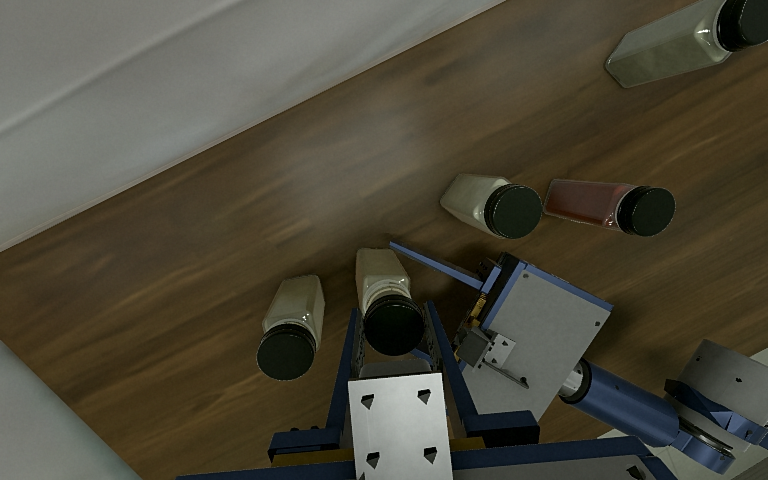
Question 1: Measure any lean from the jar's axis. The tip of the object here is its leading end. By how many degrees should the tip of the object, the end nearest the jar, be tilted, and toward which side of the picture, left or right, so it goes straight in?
7° to the left

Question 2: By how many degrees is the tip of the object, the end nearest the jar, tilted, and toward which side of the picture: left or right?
7° to the right
